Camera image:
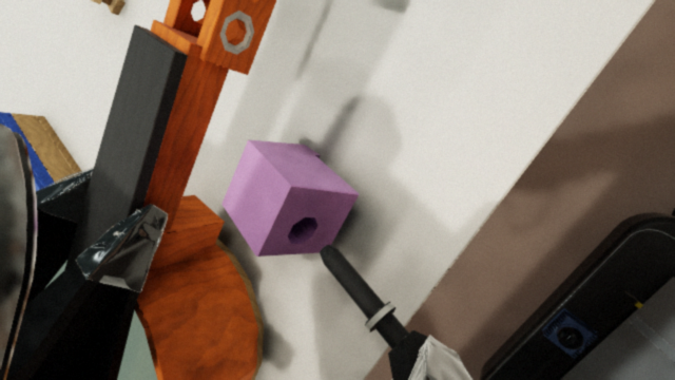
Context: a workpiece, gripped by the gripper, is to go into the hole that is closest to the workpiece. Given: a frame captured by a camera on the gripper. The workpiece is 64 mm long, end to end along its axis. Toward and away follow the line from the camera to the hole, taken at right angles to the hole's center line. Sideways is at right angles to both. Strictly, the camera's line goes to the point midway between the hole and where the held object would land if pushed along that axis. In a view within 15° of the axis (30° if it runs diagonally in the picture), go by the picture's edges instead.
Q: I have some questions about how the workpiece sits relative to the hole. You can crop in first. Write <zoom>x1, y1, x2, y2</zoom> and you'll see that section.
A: <zoom>270, 190, 390, 310</zoom>
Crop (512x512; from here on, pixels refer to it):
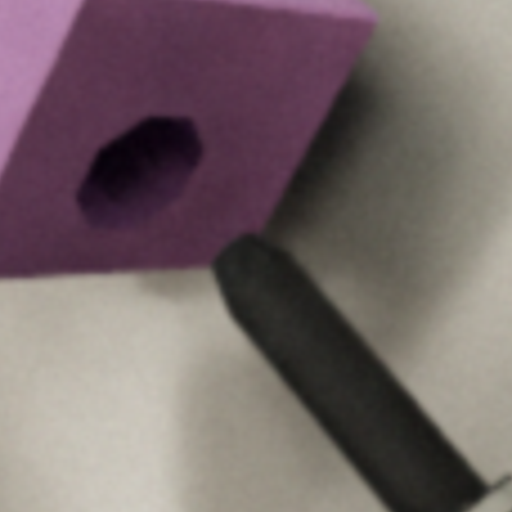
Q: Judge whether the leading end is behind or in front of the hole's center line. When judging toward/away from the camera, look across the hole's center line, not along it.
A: Behind
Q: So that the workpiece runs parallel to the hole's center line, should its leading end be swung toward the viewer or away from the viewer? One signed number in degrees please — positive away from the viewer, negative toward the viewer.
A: +13
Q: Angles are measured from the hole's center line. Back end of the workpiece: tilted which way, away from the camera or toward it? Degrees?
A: Away from the camera, 13°
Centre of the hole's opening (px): [141, 173]
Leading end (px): [232, 250]
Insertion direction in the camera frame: [-0.58, -0.54, 0.61]
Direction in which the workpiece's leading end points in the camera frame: [-0.62, -0.66, 0.43]
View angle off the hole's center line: 53 degrees
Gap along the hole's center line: 11.3 mm
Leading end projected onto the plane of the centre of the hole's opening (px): [162, 170]
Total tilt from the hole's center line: 13 degrees
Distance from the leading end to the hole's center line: 2.4 mm
